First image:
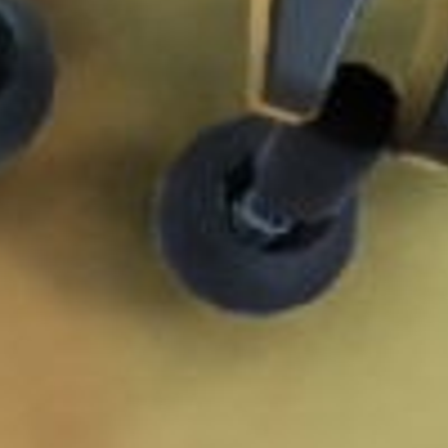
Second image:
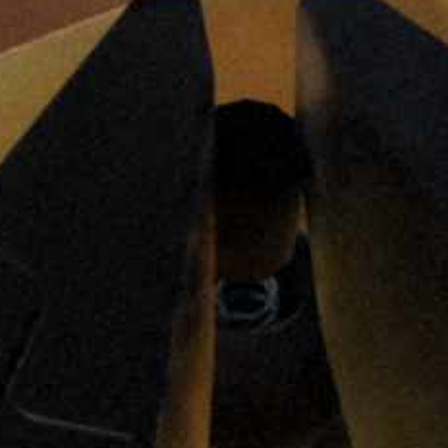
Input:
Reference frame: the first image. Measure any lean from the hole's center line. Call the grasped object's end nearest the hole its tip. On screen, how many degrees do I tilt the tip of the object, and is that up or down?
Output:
12°, up
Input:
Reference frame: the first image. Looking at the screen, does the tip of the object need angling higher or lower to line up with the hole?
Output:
Higher
